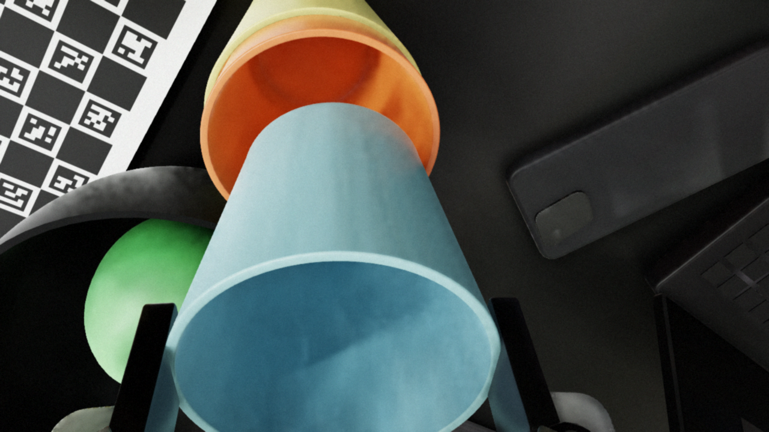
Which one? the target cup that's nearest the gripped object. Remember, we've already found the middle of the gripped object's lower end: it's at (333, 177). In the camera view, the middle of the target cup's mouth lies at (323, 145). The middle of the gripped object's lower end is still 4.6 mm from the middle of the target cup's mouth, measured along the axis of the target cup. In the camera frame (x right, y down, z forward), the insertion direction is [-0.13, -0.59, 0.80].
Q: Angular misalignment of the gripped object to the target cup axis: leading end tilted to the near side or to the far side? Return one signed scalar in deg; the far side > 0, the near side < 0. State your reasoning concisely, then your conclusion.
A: Leading end at (333, 177)
50 mm back along its center line: (335, 284)
If it were straight, that would be at (346, 277)
The difference has a component of 5.9 px to the far side
At about 2.76 px/mm, that's 5.9 / 2.76 = 2.1 mm
Its tail end leans asin(2.1 / 50) = 2° that way, so its leading end points to the near side
So: -2

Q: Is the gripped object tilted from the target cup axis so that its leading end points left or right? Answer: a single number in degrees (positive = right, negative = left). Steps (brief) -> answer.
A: Leading end at (333, 177)
50 mm back along its center line: (335, 284)
If it were straight, that would be at (346, 277)
The difference has a component of 11.6 px left
At about 3.72 px/mm, that's 11.6 / 3.72 = 3.1 mm
Its tail end leans asin(3.1 / 50) = 4° that way, so its leading end points right
So: 4

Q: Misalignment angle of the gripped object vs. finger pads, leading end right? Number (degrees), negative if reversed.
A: 1

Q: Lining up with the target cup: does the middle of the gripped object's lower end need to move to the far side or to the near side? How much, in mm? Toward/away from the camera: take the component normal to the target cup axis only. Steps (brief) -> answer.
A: Leading end at (333, 177), target cup at (323, 145)
Gap along the axis ≈ 4.6 mm
Pushed straight in, it lands at (333, 169)
Its miss has a component of 25.4 px to the far side
Scale that way ≈ 2.59 px/mm
Offset = 25.4 / 2.59 = 9.8 mm
So: 9.8 mm to the near side

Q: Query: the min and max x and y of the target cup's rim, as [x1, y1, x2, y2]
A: [208, 38, 432, 232]

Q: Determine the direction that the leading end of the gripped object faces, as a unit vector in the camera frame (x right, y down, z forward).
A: [-0.07, -0.63, 0.78]

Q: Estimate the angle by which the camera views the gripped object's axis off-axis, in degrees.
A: 35

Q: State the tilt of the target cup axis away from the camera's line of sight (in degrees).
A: 30

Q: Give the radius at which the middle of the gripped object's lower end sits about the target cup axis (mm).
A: 10.1
